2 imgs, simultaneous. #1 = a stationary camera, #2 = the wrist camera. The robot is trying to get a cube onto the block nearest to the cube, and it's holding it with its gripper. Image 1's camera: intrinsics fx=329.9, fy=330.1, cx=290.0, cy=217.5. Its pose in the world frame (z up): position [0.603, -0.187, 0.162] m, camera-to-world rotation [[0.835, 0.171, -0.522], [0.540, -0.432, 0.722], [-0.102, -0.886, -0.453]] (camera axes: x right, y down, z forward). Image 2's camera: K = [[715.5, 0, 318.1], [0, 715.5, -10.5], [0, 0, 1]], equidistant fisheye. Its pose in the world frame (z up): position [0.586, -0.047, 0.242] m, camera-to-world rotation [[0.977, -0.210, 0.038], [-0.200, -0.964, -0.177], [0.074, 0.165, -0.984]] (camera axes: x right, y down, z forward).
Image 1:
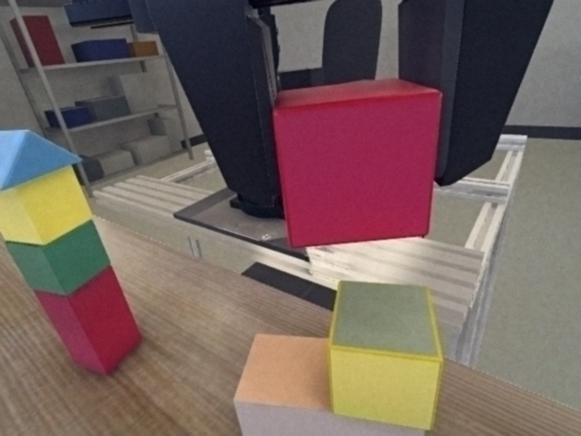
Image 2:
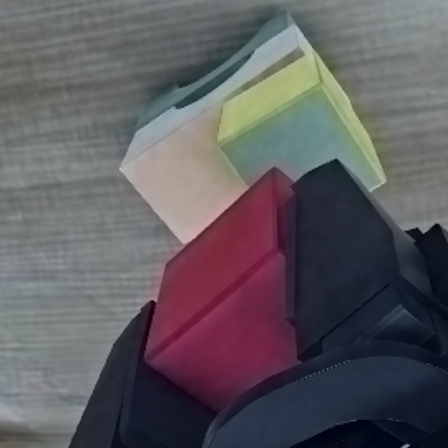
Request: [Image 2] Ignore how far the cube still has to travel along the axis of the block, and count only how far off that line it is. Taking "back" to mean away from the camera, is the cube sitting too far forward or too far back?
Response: too far back
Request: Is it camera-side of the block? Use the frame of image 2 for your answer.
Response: No.
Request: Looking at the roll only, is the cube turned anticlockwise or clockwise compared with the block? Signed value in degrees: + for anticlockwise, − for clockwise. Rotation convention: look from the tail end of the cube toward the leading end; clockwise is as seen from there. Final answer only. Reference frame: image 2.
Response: 14
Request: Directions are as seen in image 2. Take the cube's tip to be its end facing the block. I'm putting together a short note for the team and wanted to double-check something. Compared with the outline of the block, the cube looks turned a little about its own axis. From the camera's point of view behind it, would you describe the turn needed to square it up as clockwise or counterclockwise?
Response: Clockwise
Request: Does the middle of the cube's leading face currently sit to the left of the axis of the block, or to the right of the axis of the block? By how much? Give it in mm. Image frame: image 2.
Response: Left, 7.7 mm
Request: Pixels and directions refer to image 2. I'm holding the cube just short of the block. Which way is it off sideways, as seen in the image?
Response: Left.
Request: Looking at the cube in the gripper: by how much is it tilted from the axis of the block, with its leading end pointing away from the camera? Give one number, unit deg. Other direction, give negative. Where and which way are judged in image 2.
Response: 0
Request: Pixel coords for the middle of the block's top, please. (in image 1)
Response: (382, 313)
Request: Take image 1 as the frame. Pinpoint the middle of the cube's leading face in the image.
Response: (348, 214)
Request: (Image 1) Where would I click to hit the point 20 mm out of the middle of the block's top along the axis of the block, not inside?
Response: (384, 256)
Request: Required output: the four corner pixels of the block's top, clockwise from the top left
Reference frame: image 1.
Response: (338, 278), (429, 284), (444, 361), (326, 347)
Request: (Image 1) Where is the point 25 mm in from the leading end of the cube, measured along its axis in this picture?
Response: (345, 114)
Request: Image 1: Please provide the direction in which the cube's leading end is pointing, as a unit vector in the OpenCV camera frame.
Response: [0.11, 0.88, 0.45]
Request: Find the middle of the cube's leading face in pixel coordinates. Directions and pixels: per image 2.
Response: (272, 261)
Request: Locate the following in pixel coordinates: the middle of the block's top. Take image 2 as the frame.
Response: (302, 165)
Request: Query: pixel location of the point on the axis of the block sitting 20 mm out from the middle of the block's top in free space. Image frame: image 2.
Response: (307, 204)
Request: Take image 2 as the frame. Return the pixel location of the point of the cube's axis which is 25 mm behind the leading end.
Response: (275, 341)
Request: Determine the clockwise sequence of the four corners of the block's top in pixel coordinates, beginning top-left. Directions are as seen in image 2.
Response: (212, 146), (323, 80), (389, 182), (282, 243)
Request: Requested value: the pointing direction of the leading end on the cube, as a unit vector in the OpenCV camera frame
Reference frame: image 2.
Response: [-0.07, -0.17, 0.98]
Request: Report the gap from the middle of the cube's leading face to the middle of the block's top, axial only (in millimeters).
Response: 33.1 mm
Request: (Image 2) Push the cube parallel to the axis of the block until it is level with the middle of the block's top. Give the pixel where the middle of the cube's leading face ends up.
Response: (270, 188)
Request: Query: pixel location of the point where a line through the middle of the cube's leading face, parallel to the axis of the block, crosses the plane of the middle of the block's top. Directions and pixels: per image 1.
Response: (351, 312)
